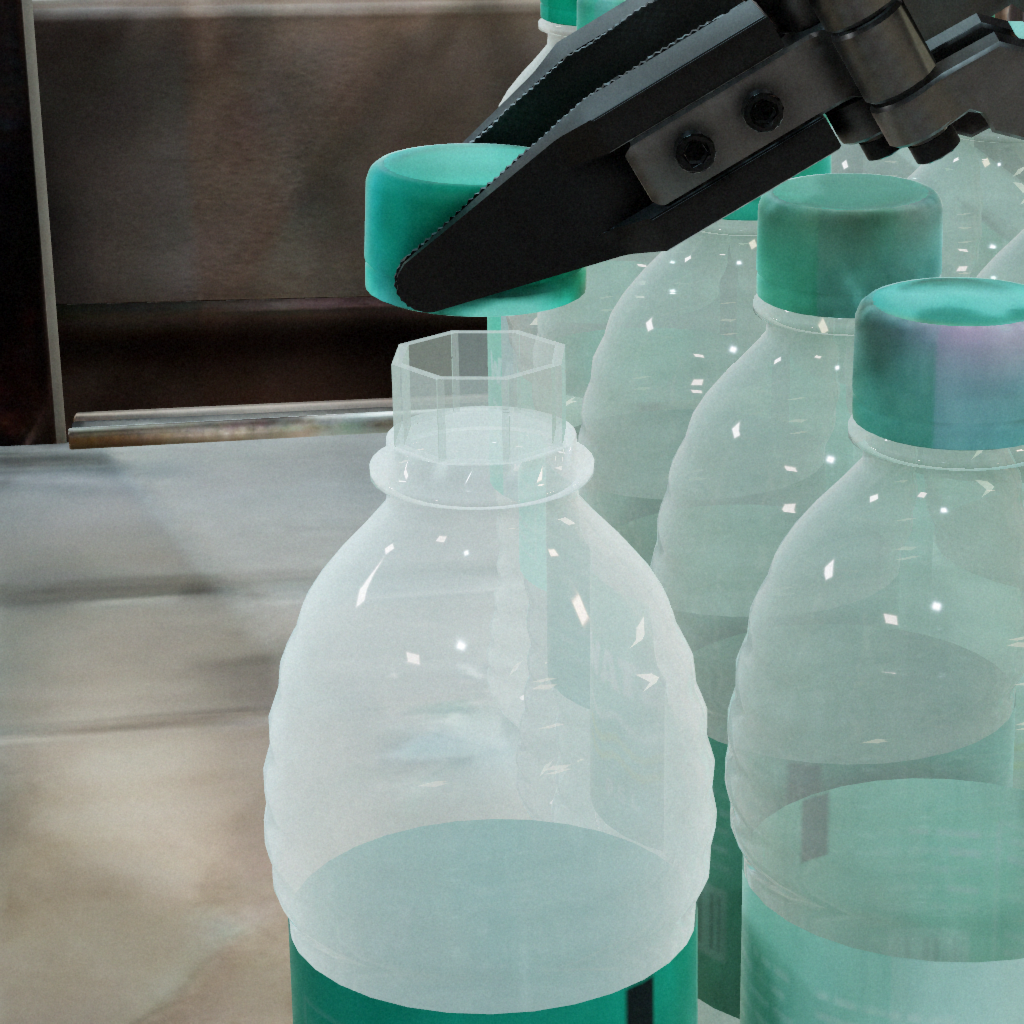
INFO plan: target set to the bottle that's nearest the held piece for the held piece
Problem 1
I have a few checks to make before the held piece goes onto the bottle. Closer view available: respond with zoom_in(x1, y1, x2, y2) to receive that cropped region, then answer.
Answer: zoom_in(350, 80, 700, 430)
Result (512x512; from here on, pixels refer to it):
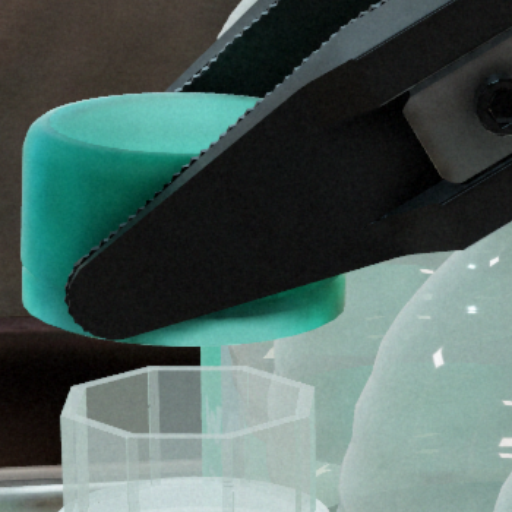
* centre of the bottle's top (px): (189, 400)
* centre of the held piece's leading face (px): (183, 304)
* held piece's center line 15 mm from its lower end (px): (185, 150)
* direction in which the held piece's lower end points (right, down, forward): [-0.02, 0.94, 0.34]
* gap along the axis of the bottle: 9.3 mm
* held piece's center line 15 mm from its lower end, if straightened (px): (179, 150)
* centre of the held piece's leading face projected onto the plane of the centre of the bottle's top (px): (186, 398)
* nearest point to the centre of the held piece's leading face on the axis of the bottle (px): (186, 306)
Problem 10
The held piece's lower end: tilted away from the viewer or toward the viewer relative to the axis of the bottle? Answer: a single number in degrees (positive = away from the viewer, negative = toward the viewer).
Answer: -0.1
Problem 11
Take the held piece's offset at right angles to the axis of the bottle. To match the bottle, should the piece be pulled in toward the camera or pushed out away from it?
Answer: Pulled in
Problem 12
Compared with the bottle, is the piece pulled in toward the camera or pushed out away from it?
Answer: Pushed out
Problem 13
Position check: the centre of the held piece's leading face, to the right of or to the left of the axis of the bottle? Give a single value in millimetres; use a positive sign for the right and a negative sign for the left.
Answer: -0.3
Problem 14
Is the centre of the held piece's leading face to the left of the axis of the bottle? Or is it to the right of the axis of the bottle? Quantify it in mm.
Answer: left, 0.3 mm
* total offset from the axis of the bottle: 0.9 mm
